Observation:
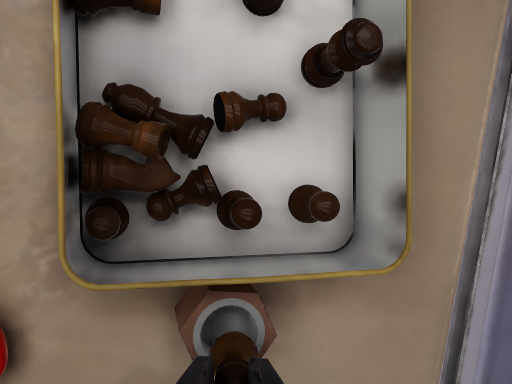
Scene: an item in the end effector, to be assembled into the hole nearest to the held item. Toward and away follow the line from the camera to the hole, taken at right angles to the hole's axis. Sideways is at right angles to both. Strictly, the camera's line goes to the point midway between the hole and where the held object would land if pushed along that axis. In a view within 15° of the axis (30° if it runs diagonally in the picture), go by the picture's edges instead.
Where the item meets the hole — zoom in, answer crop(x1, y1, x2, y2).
crop(150, 254, 280, 384)
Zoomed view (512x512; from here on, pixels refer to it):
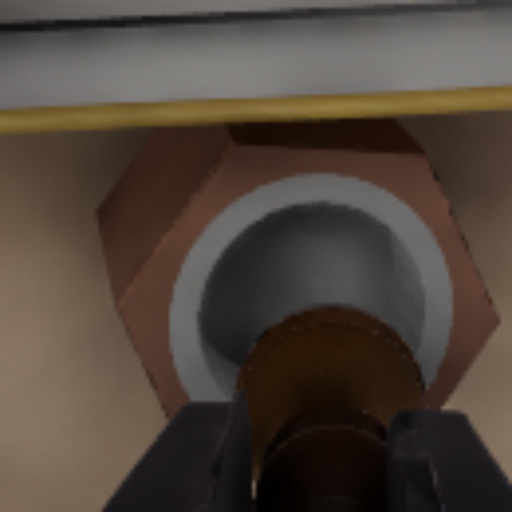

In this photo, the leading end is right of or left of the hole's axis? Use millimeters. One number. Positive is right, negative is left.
-1.6

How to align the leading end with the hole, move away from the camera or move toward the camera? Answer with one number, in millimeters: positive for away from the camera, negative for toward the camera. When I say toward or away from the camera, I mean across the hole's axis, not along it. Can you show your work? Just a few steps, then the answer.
Leading end at (330, 389), hole at (313, 316)
Gap along the axis ≈ 9.2 mm
Pushed straight in, it lands at (312, 353)
Its miss has a component of 31.9 px away from the camera
Scale that way ≈ 10.63 px/mm
Offset = 31.9 / 10.63 = 3.0 mm
Answer: -3.0

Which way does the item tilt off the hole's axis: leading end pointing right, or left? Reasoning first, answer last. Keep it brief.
Leading end at (330, 389)
20 mm back along its center line: (332, 487)
If it were straight, that would be at (375, 482)
The difference has a component of 41.3 px left
At about 13.51 px/mm, that's 41.3 / 13.51 = 3.1 mm
Its back end leans asin(3.1 / 20) = 9° that way, so its leading end points right
Answer: right

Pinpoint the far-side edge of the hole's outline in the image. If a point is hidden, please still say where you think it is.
(363, 414)

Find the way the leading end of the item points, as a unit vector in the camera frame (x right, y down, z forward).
[-0.05, -0.04, 1.00]

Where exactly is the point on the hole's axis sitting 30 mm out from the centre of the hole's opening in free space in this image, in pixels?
(378, 441)

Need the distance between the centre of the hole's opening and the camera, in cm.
18.1 cm
